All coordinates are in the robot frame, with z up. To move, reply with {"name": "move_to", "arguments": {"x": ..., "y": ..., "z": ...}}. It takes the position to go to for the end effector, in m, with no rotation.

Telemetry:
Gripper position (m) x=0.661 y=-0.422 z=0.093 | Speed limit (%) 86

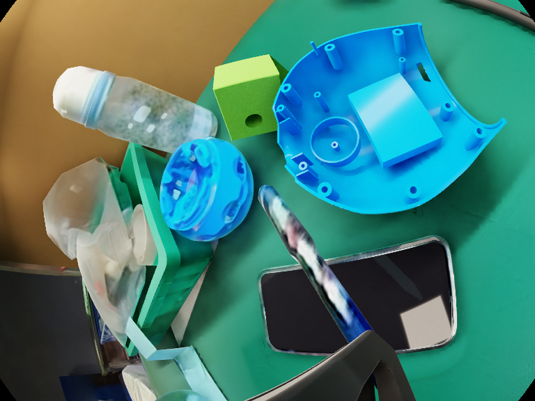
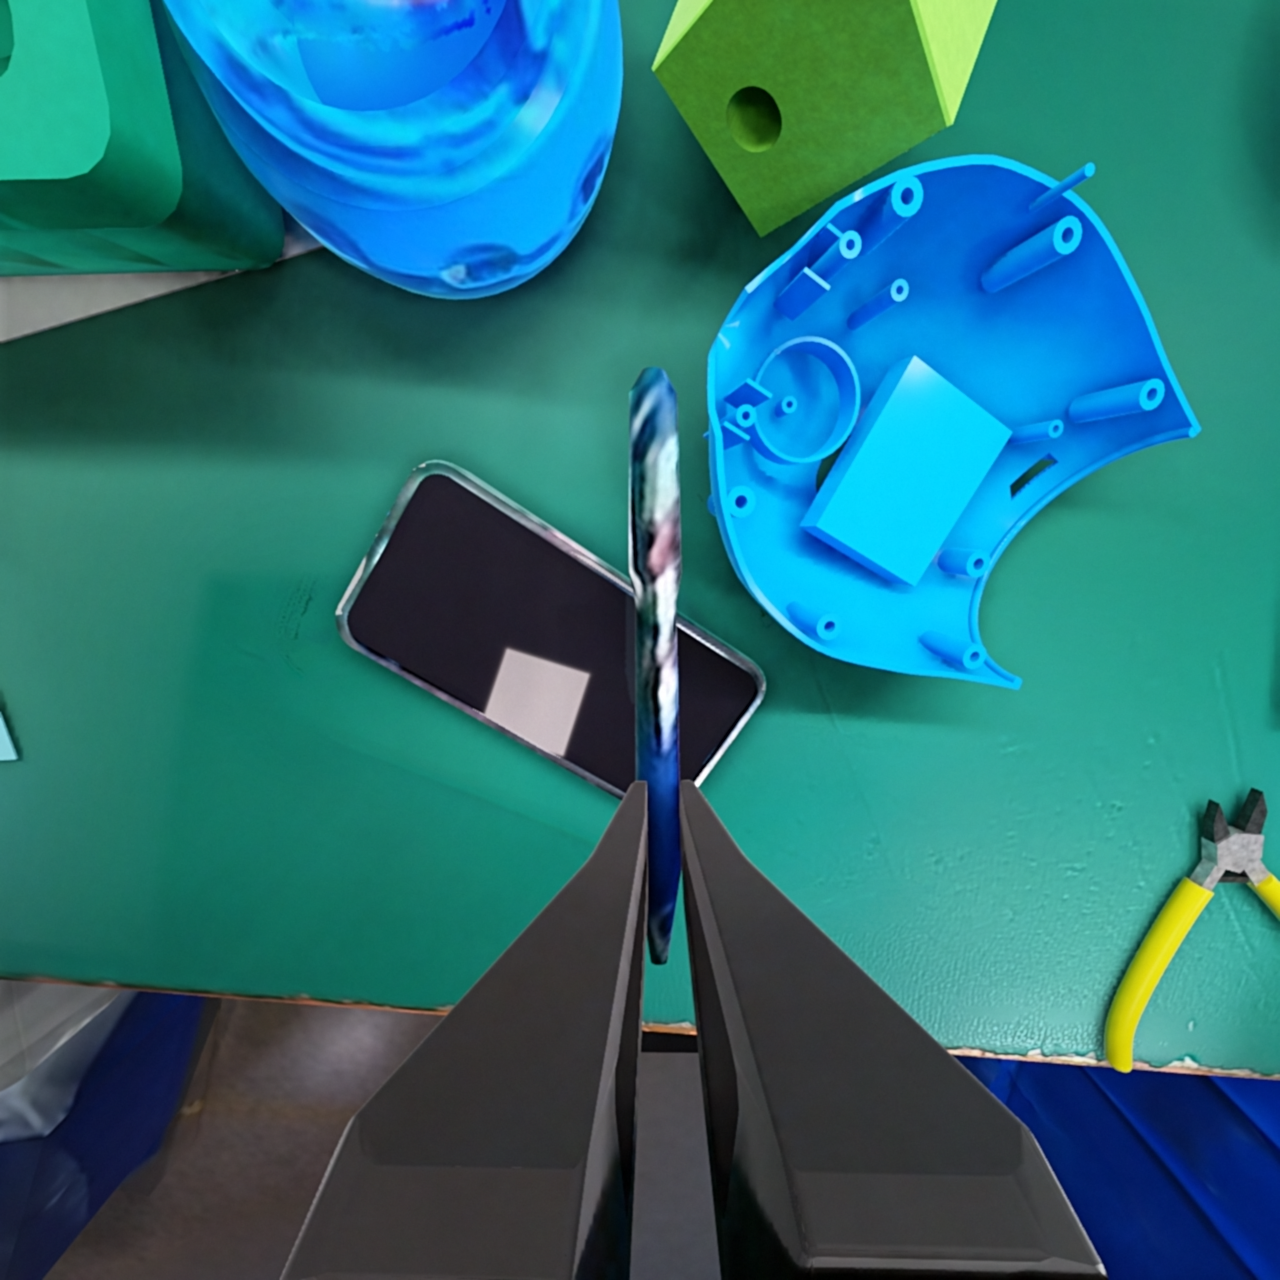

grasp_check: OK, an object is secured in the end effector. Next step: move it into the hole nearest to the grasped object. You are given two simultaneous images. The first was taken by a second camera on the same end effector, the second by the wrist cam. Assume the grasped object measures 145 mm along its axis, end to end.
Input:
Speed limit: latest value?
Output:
86%
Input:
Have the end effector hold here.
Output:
{"name": "move_to", "arguments": {"x": 0.661, "y": -0.422, "z": 0.093}}
